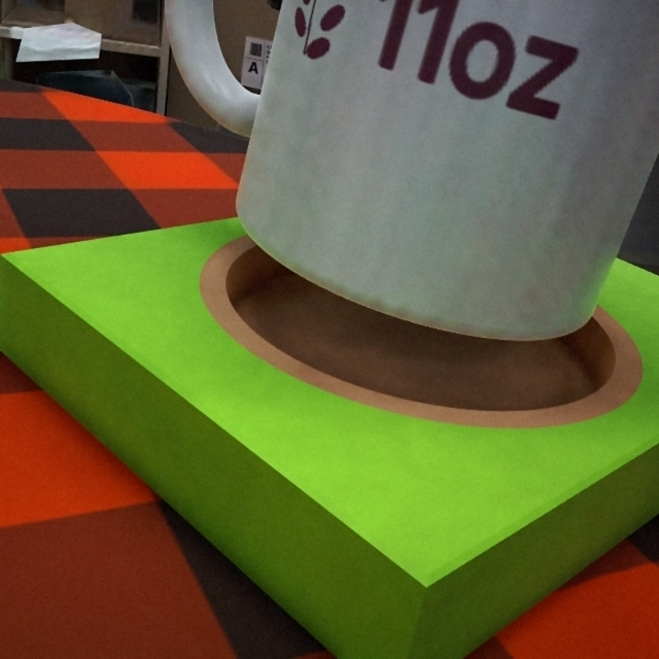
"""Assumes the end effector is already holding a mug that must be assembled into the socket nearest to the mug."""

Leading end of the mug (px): (410, 258)
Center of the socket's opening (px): (419, 305)
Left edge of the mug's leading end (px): (239, 205)
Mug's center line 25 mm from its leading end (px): (444, 153)
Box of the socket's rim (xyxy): [226, 232, 615, 411]
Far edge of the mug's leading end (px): (421, 213)
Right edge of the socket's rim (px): (615, 348)
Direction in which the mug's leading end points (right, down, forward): [-0.26, 0.88, 0.40]
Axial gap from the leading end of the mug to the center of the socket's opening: 6.1 mm
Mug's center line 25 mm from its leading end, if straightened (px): (433, 151)
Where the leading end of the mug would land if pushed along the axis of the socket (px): (405, 282)

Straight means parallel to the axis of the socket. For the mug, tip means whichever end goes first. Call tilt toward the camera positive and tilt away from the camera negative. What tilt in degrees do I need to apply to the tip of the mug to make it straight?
-3°

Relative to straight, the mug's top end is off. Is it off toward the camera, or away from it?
away

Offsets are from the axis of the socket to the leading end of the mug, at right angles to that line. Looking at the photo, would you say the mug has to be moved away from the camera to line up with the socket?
No

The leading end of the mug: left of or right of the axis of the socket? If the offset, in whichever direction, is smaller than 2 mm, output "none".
Left

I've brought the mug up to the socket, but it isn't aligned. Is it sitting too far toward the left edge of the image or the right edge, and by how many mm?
The left edge, 4.2 mm
